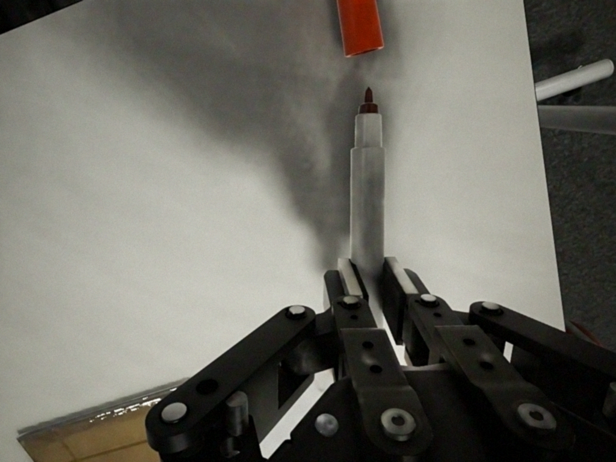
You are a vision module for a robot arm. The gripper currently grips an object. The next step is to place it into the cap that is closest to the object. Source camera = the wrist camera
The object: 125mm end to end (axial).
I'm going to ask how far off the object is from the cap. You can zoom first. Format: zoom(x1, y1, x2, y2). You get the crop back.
zoom(270, 40, 430, 200)
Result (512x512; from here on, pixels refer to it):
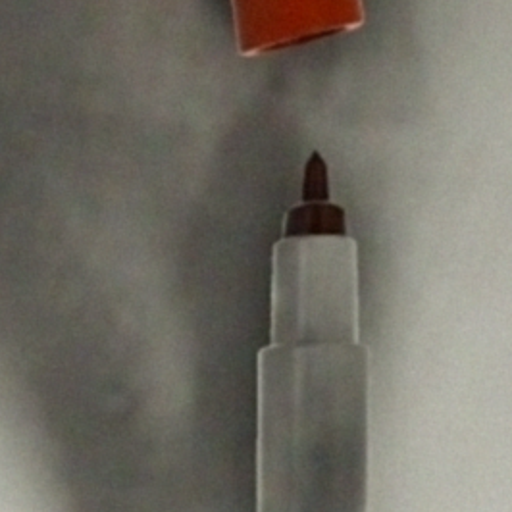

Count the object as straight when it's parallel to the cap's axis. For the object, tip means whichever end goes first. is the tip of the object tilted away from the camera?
yes

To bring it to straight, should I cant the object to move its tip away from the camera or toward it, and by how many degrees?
Tip toward the camera, 15°

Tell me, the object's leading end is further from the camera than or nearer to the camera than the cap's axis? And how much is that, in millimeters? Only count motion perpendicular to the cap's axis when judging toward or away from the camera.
Hard to tell from this view: probably between 7.0 mm nearer and 7.0 mm further. A closer look or another angle would help.

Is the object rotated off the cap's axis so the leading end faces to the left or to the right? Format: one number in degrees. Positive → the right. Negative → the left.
10

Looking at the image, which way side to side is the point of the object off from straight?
Right

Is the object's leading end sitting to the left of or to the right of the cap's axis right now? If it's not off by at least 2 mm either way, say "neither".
neither
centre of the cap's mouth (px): (301,40)
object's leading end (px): (315,149)
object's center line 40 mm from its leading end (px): (312,452)
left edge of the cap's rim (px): (256,52)
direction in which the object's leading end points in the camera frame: [-0.01, -0.99, -0.11]
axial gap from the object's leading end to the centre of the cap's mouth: 13.5 mm
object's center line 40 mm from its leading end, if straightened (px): (362,439)
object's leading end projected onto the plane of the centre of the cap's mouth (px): (297,39)
